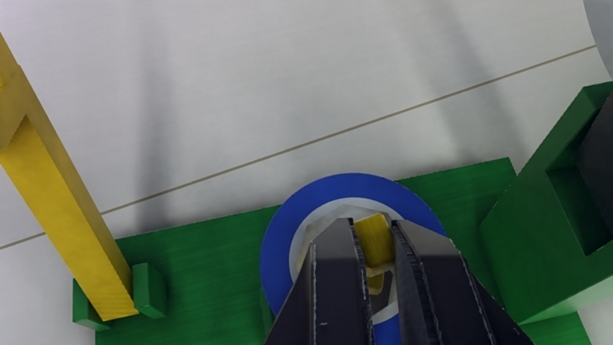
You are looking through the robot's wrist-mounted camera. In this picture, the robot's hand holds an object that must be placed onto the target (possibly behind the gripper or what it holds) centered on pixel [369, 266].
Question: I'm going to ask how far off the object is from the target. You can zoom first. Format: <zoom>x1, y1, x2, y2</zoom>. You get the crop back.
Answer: <zoom>310, 200, 450, 340</zoom>
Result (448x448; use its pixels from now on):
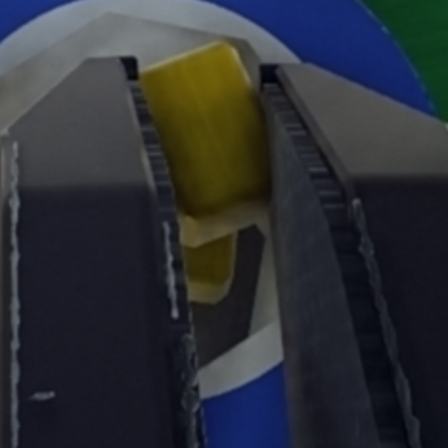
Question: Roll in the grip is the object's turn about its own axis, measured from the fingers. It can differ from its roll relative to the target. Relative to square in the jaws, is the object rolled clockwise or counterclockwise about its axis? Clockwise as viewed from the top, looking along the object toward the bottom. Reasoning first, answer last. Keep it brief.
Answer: Across its bottom, its midline runs from (147, 182) to (253, 142)
Square in the fingers, that would run from (142, 163) to (258, 161)
So it's rolled about 20° counterclockwise
Answer: Counterclockwise
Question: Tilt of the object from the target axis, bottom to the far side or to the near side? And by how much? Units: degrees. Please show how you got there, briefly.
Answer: Bottom at (200, 162)
10 mm back along its center line: (211, 114)
If it were straight, that would be at (210, 115)
The difference has a component of 0.7 px to the far side
At about 14.84 px/mm, that's 0.7 / 14.84 = 0.0 mm
Its top leans asin(0.0 / 10) = 0° that way
Answer: 0°
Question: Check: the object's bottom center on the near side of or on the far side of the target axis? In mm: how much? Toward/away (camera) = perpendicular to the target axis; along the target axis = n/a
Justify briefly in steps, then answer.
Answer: Bottom at (200, 162), target at (189, 212)
Gap along the axis ≈ 20.4 mm
Pushed straight on, it lands at (184, 237)
Its miss has a component of 25.9 px to the near side
Scale that way ≈ 12.02 px/mm
Offset = 25.9 / 12.02 = 2.2 mm
Answer: 2.2 mm to the near side
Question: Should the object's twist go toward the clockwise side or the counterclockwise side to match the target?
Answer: clockwise
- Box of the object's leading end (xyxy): [116, 73, 287, 256]
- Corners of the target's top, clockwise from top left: (147, 141), (245, 153), (233, 287), (132, 272)
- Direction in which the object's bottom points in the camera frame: [0.05, 0.44, 0.89]
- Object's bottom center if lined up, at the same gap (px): (206, 133)
